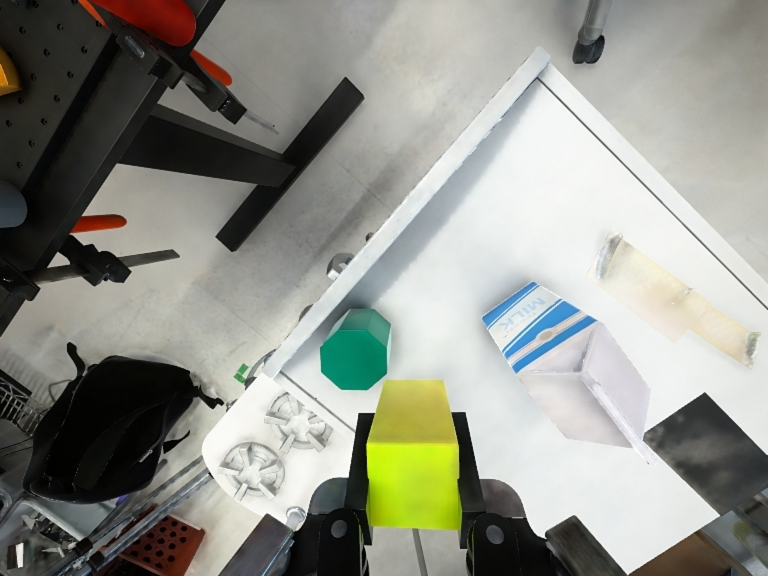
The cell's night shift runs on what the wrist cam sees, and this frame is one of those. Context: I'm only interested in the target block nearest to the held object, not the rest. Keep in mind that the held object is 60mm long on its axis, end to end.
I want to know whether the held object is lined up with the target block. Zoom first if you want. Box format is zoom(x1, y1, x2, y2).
zoom(210, 236, 550, 576)
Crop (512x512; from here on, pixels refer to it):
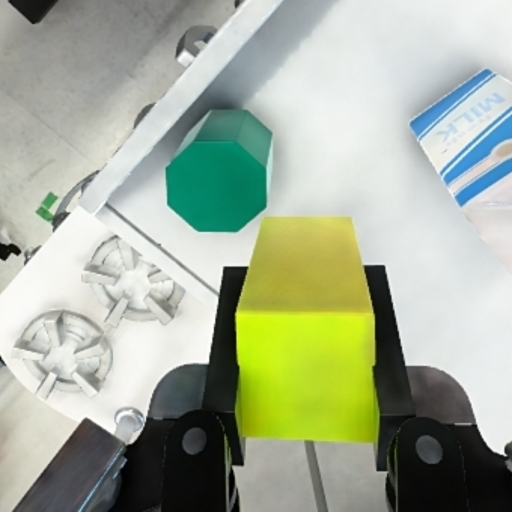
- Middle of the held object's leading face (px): (308, 257)
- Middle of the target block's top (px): (216, 189)
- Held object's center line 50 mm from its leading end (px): (306, 349)
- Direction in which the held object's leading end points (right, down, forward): [0.10, -0.08, 0.99]
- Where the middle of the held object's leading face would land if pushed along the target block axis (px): (307, 227)
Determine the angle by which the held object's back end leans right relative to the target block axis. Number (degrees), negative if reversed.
-2
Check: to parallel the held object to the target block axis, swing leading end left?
Yes
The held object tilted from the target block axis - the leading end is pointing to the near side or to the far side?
Far side
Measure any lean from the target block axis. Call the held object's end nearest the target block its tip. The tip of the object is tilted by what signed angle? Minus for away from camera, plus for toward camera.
-9°
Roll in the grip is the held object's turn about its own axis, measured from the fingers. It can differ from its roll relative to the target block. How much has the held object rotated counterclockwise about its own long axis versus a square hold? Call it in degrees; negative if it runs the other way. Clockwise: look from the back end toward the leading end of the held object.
-1
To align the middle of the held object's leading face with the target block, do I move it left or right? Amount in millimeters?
Left, 35.6 mm
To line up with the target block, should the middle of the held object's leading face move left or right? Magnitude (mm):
Left, 35.6 mm
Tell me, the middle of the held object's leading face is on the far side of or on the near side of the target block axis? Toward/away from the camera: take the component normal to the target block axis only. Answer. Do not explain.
Far side
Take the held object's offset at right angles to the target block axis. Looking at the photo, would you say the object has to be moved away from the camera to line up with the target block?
No
